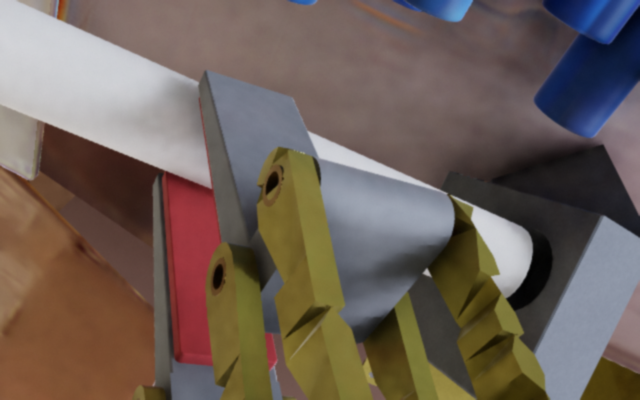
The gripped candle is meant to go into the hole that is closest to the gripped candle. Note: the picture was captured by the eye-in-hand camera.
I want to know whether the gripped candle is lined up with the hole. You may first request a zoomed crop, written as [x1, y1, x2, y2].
[450, 180, 620, 350]
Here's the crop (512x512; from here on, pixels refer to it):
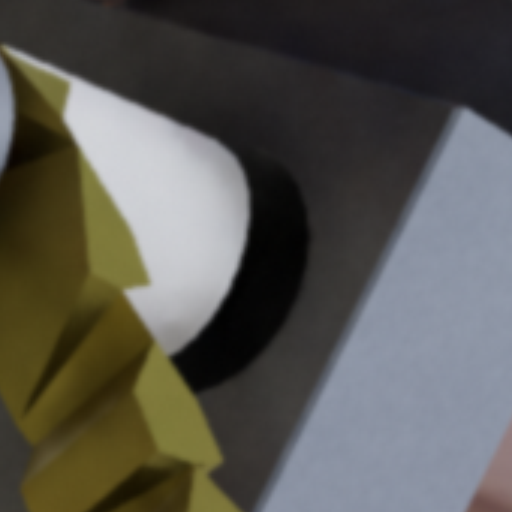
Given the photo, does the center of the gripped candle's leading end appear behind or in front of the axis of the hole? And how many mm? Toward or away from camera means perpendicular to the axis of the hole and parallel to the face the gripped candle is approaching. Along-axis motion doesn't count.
0.6 mm behind
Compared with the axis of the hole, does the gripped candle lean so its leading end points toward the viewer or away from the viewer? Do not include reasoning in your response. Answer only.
toward
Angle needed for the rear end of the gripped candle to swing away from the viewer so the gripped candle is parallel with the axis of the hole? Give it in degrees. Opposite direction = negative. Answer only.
-11
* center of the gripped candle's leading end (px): (171, 253)
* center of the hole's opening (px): (195, 266)
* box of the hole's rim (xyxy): [92, 142, 307, 396]
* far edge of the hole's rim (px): (112, 224)
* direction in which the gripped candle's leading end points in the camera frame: [0.89, 0.37, 0.28]
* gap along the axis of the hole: 2.9 mm
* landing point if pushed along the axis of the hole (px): (191, 263)
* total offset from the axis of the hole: 0.6 mm
